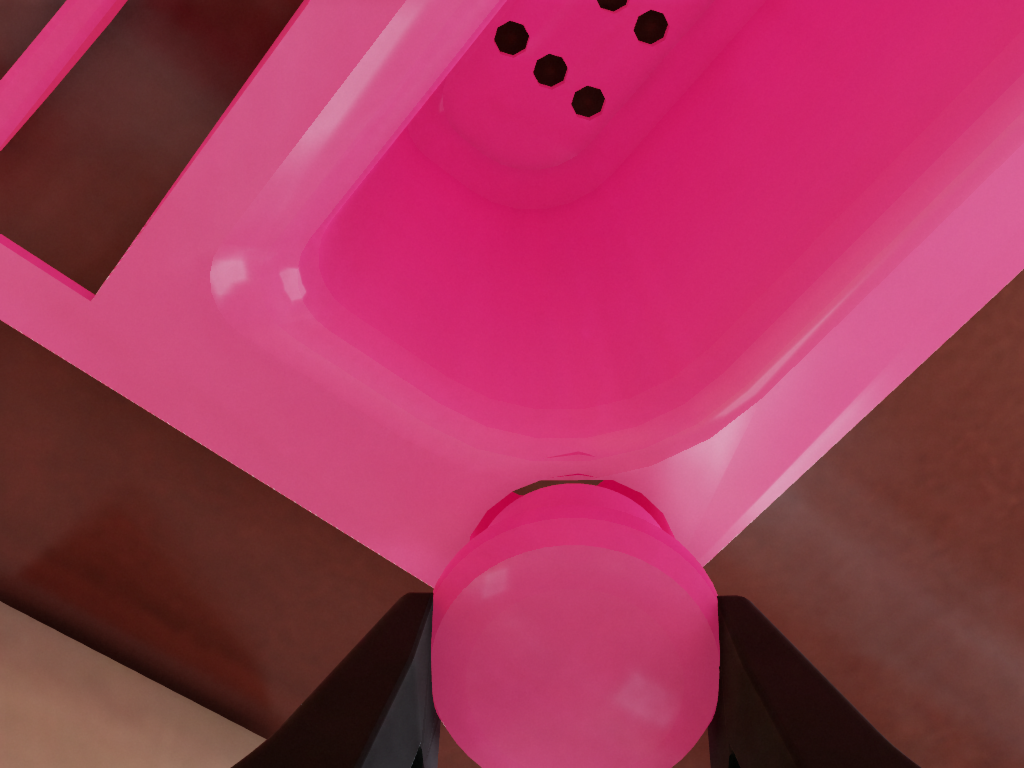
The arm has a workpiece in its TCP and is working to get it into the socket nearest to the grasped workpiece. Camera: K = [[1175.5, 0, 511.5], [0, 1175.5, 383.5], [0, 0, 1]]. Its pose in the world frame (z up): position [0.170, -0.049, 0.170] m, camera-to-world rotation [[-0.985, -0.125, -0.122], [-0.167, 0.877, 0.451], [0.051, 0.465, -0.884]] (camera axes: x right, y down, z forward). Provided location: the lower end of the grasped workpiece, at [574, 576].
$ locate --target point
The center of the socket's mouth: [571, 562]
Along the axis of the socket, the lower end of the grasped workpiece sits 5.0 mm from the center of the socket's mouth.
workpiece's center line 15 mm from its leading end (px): [574, 648]
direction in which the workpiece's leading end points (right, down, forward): [0.05, -0.31, 0.95]
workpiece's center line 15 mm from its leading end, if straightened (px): [589, 669]
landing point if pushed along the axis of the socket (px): [569, 549]

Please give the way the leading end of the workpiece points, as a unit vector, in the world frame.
[-0.13, 0.15, -0.98]

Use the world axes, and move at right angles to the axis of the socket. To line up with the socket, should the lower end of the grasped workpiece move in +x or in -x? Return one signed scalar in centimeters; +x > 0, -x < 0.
-0.05

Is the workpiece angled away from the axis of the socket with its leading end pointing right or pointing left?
right

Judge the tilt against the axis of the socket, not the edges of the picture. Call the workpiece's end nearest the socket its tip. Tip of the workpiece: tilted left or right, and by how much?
Right by 4°

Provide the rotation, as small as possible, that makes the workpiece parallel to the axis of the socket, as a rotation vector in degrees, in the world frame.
[-8, -7, 0]

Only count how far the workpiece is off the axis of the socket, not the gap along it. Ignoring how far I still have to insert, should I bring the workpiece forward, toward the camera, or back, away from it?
I should bring it back.

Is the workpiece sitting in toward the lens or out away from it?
in

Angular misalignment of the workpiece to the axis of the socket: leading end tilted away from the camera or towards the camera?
away

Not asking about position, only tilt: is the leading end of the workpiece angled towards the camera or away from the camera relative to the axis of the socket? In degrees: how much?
10° away
